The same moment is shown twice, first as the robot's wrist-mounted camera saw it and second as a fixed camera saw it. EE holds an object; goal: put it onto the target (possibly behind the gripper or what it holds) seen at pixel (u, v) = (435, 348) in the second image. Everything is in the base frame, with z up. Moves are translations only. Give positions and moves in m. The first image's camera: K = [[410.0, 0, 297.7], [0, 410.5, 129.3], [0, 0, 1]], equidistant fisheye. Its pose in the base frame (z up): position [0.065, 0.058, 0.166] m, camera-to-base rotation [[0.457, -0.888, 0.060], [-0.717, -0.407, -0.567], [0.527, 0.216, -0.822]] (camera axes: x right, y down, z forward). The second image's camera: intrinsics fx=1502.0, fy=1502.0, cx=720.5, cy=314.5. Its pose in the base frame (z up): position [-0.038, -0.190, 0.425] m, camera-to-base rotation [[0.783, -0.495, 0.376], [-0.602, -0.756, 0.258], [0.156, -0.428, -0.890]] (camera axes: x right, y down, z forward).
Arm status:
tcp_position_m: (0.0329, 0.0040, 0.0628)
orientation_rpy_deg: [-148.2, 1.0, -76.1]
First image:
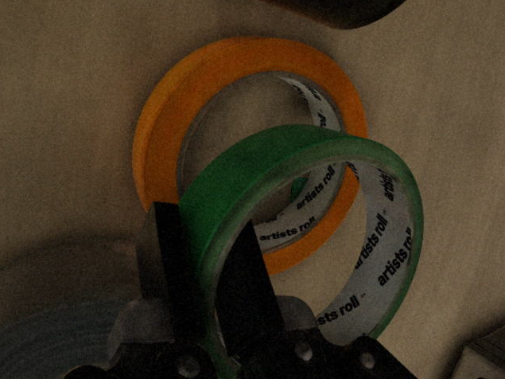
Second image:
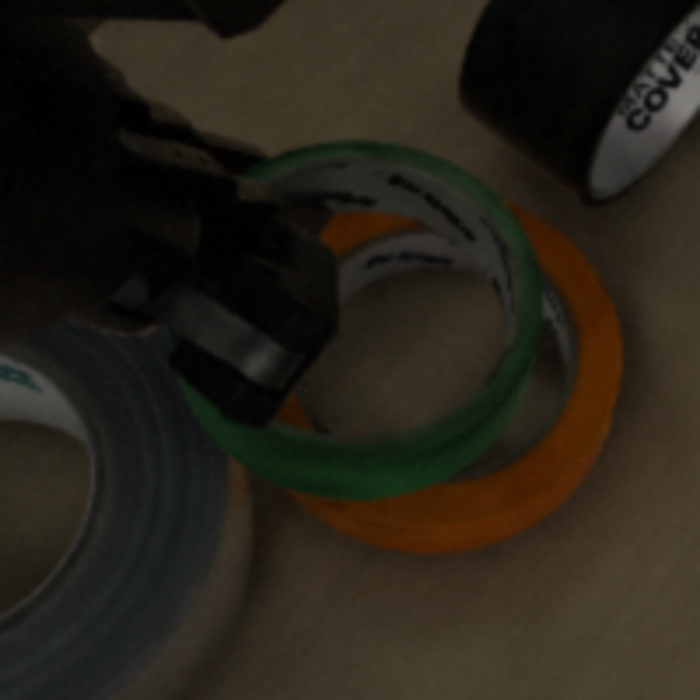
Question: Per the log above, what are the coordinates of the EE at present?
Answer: (0.0329, 0.0040, 0.0628)
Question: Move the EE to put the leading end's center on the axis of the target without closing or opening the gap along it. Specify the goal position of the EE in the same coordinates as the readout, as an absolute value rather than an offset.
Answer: (0.0552, 0.0033, 0.0628)
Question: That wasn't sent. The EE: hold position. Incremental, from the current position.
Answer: (0.0000, 0.0000, 0.0000)
